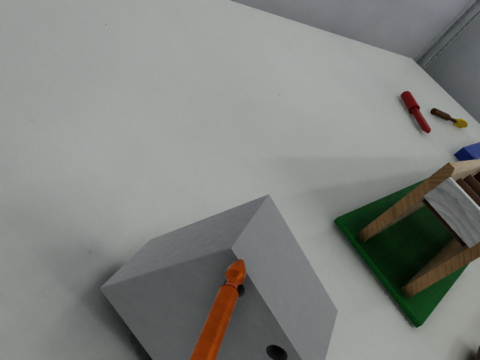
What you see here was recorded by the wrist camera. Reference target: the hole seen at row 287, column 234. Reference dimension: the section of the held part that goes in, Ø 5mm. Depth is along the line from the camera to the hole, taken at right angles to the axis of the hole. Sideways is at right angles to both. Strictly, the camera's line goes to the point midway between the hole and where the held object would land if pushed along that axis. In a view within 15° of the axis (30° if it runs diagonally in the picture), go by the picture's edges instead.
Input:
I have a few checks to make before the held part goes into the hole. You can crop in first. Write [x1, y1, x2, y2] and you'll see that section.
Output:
[130, 160, 330, 360]
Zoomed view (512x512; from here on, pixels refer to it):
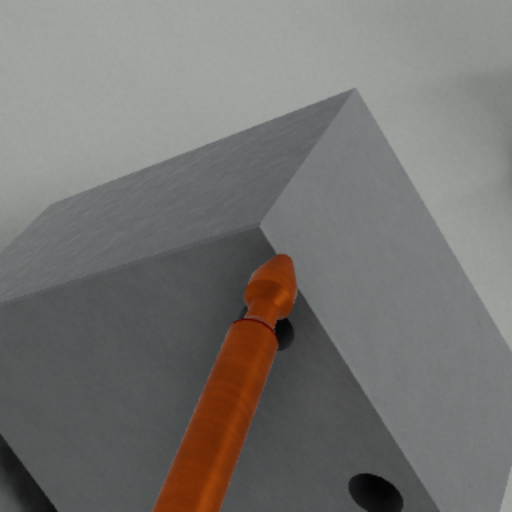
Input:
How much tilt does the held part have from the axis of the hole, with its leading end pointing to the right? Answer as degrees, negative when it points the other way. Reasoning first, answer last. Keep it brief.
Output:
Leading end at [283, 260]
20 mm back along its center line: [226, 407]
If it were straight, that would be at [196, 397]
The difference has a component of 31.0 px to the right
At about 11.45 px/mm, that's 31.0 / 11.45 = 2.7 mm
Its tail end leans asin(2.7 / 20) = 8° that way, so its leading end points to the left
So: -8
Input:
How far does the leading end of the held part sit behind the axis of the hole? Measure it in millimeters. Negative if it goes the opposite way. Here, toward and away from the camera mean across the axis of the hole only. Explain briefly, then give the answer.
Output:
Leading end at [283, 260], hole at [266, 327]
Gap along the axis ≈ 1.6 mm
Pushed straight in, it lands at [289, 250]
Its miss has a component of 76.6 px toward the viewer
Scale that way ≈ 6.41 px/mm
Offset = 76.6 / 6.41 = 12.0 mm
So: -12.0
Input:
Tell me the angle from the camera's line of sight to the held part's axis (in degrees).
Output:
43
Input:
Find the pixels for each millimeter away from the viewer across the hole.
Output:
6.0
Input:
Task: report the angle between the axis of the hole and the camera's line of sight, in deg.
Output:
49
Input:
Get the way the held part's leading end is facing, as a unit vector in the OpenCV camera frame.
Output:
[0.25, -0.47, 0.85]
